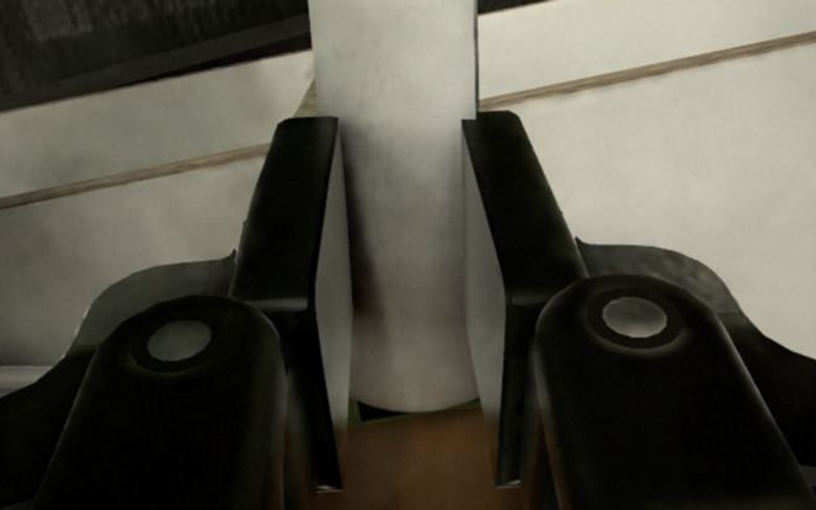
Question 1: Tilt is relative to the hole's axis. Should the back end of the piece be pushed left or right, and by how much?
Left, 7°
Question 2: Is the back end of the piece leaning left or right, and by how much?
Right, 7°
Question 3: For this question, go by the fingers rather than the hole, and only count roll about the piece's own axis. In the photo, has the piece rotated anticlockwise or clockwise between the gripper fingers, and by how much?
It has rotated 9° clockwise between the fingers.
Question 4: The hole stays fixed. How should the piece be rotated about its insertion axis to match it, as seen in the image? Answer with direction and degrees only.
counterclockwise 10 degrees
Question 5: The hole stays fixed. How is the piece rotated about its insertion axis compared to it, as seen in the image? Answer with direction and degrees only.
clockwise 10 degrees
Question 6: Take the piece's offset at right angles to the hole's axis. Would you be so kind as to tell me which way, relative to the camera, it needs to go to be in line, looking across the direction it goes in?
Away from the camera
